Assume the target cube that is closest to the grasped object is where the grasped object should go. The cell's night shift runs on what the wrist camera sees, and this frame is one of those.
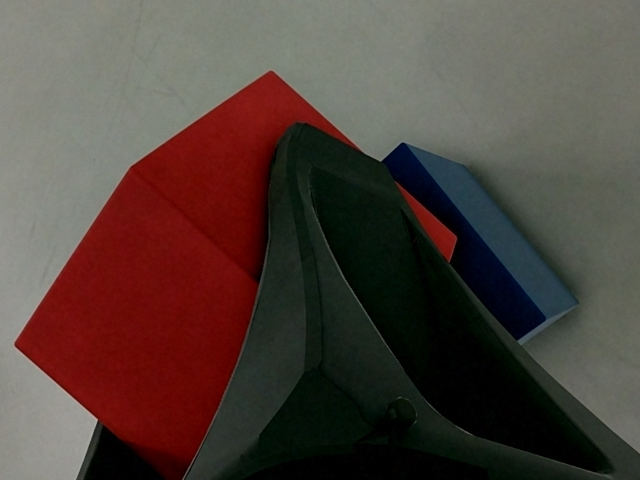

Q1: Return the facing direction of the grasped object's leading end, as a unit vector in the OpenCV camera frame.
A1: [0.36, -0.43, 0.83]

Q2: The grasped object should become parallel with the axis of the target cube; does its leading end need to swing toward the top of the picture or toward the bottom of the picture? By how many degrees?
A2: down, 29°

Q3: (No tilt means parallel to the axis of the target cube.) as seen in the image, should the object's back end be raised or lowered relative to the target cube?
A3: it should be raised.

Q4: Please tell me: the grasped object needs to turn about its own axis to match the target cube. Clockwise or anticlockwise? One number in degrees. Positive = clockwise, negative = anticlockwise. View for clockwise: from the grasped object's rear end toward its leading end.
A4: 1

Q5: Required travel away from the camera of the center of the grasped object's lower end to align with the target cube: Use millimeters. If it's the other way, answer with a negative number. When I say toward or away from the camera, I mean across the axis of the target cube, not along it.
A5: -12.9

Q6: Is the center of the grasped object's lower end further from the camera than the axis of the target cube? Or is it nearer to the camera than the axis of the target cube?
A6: further

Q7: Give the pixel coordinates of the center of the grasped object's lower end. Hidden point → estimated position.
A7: [294, 226]

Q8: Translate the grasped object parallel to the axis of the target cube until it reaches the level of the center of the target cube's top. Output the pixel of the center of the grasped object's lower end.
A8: [333, 228]

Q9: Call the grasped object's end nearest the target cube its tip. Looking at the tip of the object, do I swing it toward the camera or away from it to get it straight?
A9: Toward

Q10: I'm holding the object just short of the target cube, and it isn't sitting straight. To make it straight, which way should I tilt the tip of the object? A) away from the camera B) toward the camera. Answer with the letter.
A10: B

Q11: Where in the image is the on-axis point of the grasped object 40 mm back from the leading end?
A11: [210, 336]

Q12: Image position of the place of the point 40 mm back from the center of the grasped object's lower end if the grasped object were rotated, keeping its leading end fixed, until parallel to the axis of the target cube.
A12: [172, 220]

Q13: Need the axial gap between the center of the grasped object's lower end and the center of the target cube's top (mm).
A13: 18.5 mm
